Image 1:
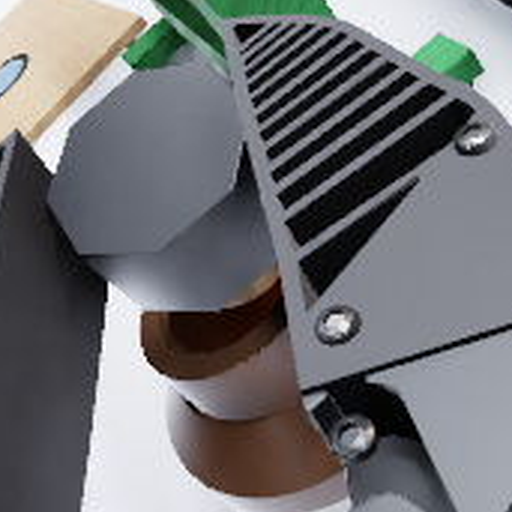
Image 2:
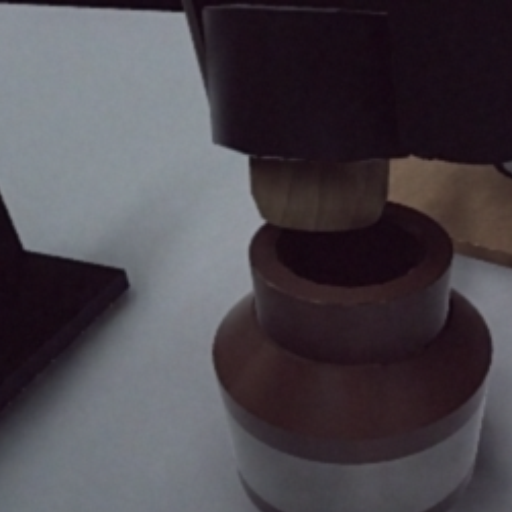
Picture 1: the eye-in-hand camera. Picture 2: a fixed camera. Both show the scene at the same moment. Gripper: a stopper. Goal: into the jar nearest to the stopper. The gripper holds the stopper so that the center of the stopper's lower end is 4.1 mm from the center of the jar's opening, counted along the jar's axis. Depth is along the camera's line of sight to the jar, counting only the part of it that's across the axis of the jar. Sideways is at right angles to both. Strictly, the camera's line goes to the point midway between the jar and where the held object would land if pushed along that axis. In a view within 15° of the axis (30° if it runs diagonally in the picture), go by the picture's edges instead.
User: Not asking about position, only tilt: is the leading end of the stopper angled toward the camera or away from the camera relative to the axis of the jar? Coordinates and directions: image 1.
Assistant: Away
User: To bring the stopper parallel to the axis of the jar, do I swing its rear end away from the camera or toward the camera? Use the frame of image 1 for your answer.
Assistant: Away
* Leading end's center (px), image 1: [234, 251]
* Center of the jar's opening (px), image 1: [222, 286]
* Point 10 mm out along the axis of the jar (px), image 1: [186, 249]
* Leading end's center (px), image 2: [320, 217]
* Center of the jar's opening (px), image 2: [351, 244]
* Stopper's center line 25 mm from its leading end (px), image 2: [319, 45]
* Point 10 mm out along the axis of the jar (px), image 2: [350, 187]
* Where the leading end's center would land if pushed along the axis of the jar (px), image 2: [321, 239]
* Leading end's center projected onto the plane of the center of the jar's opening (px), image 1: [248, 266]
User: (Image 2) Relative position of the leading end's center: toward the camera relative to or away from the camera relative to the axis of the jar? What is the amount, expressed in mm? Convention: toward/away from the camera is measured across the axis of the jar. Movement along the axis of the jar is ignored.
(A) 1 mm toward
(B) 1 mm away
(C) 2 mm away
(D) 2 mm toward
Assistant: C
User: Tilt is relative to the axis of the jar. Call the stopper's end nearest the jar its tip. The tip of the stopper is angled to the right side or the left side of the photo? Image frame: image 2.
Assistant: It is angled to the left side.
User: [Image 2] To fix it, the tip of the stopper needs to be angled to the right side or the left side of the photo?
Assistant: It needs to be angled to the right side.
